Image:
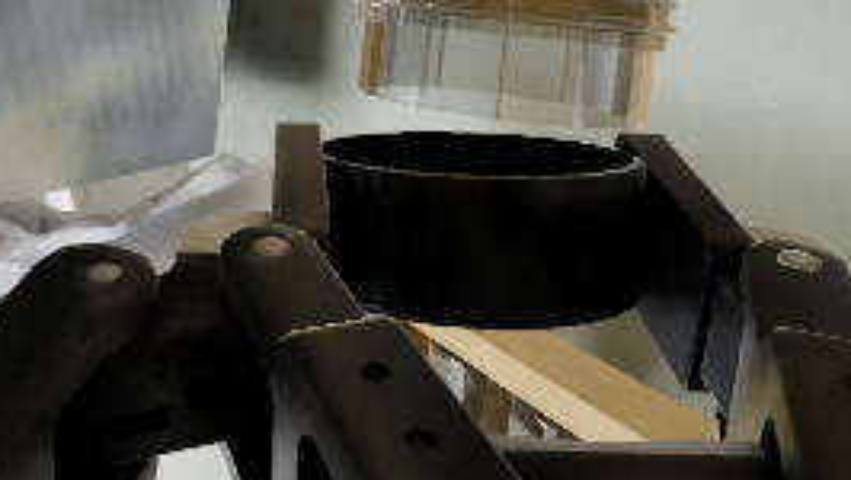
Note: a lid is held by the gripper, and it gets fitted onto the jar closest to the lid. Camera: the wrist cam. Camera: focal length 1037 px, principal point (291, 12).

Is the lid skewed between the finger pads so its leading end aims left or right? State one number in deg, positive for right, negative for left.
-1
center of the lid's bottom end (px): (471, 151)
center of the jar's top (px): (498, 106)
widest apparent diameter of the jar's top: 289 px
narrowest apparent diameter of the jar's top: 25 px
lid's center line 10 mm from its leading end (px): (470, 216)
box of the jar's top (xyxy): [359, 86, 645, 129]
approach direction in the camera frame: [0.11, -0.99, -0.02]
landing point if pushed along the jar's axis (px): (477, 105)
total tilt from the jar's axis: 5°
